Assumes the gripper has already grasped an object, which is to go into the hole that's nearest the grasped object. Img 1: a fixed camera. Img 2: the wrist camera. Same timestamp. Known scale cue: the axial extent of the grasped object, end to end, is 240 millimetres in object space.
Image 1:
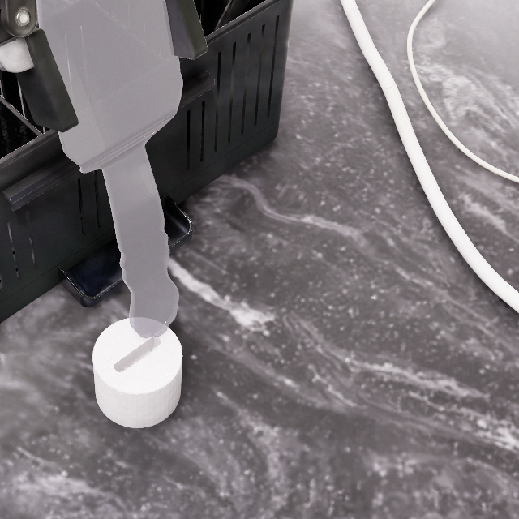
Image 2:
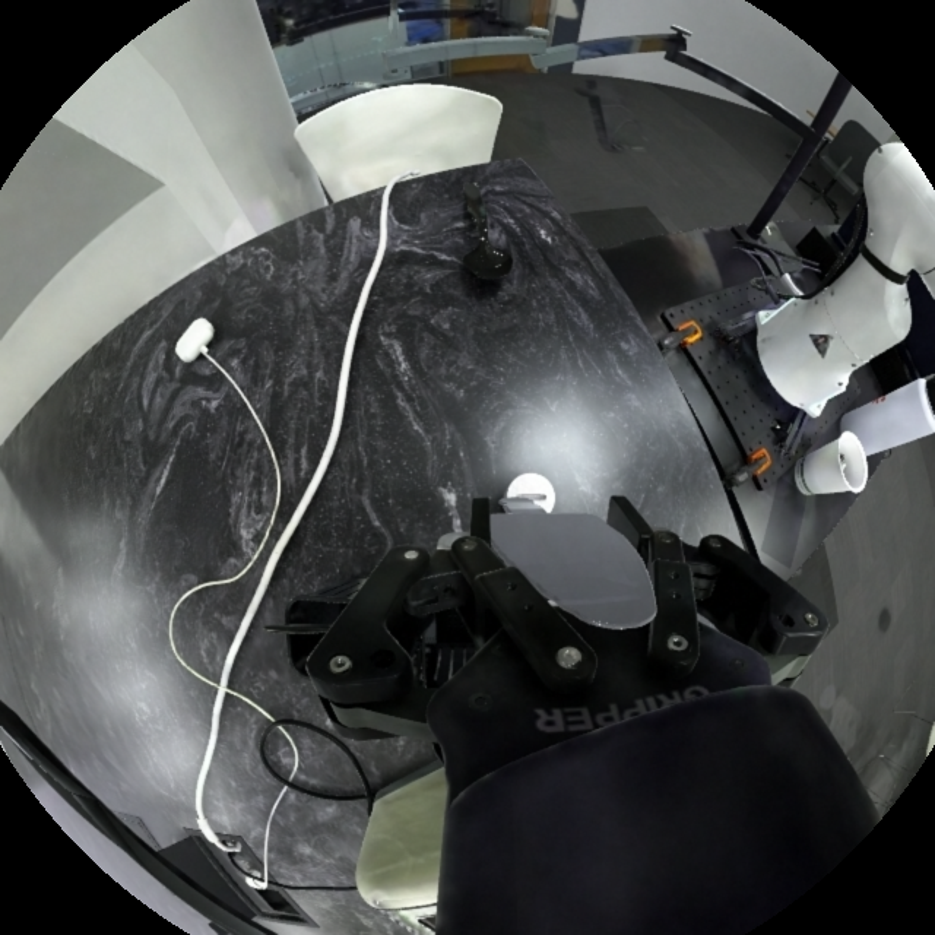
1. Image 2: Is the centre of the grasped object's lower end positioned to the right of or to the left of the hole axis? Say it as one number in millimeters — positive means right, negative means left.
-14.8
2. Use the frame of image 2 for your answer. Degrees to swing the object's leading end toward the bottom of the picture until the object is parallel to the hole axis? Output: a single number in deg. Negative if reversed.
12
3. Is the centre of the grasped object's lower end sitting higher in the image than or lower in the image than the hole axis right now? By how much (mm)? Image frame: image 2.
1.2 mm lower
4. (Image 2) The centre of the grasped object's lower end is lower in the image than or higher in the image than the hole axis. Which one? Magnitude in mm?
1.2 mm lower
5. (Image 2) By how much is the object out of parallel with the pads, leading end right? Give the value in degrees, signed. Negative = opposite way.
-1
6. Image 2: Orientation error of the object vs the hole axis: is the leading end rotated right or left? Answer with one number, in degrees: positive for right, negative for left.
1
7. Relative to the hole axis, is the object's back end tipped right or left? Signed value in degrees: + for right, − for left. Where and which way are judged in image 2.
-1
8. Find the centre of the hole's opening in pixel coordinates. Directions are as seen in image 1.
(137, 354)
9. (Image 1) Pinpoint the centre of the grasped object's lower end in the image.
(160, 334)
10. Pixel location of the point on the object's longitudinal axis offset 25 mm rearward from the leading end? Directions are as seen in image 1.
(153, 298)
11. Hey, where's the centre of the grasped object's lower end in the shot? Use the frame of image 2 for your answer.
(514, 498)
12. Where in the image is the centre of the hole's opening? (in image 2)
(531, 497)
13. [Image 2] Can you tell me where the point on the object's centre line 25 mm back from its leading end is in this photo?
(517, 502)
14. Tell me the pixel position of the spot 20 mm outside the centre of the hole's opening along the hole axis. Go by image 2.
(535, 494)
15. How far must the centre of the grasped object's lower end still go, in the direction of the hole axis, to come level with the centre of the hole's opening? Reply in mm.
0.8 mm
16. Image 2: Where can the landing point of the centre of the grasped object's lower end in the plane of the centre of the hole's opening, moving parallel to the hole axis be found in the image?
(513, 498)
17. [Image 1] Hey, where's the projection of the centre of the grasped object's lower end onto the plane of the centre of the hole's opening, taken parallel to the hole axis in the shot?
(160, 334)
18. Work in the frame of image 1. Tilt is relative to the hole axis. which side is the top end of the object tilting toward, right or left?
left
